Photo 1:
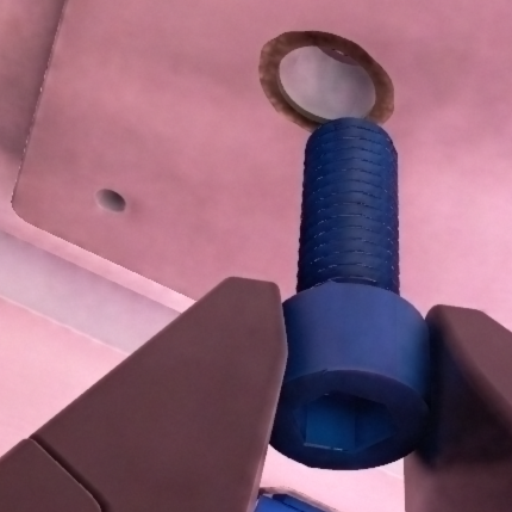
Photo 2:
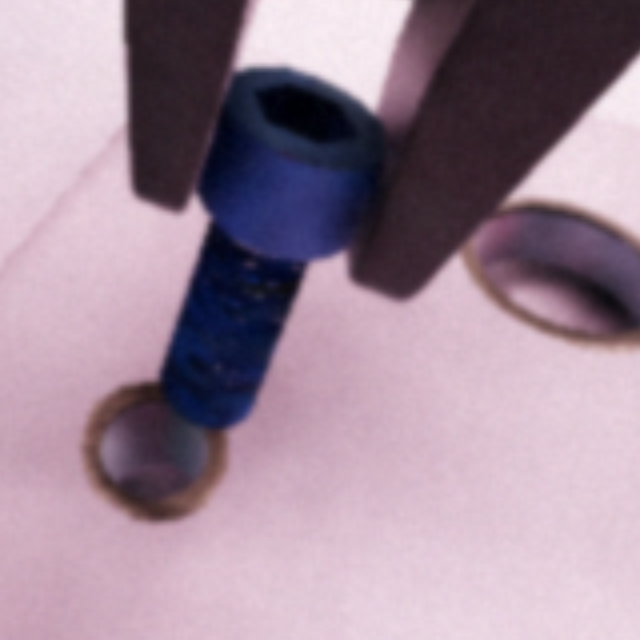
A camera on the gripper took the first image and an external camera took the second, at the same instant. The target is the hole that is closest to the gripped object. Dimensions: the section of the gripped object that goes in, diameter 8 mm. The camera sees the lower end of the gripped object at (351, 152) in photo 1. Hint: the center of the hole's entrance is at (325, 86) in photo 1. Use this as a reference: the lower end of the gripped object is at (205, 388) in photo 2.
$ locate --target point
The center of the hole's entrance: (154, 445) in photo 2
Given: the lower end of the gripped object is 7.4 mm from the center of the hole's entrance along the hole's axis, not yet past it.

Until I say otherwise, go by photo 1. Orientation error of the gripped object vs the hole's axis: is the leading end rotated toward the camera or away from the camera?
Away
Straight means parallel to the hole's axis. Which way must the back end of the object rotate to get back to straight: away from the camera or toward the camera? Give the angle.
Away from the camera, 5.3°
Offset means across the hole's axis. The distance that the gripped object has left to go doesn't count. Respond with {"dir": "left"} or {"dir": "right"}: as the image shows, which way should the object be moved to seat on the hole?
{"dir": "left"}
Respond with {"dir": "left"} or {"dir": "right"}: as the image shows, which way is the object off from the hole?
{"dir": "right"}
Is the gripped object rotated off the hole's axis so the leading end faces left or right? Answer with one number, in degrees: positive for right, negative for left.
-13.6
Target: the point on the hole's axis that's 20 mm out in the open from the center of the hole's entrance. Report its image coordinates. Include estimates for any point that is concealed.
(255, 246)
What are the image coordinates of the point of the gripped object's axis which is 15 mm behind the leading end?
(348, 284)
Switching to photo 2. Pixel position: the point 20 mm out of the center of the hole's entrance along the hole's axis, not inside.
(149, 266)
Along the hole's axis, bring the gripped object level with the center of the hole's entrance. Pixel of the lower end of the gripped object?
(205, 450)
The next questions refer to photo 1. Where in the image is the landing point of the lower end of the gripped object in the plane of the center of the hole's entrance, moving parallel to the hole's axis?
(372, 96)
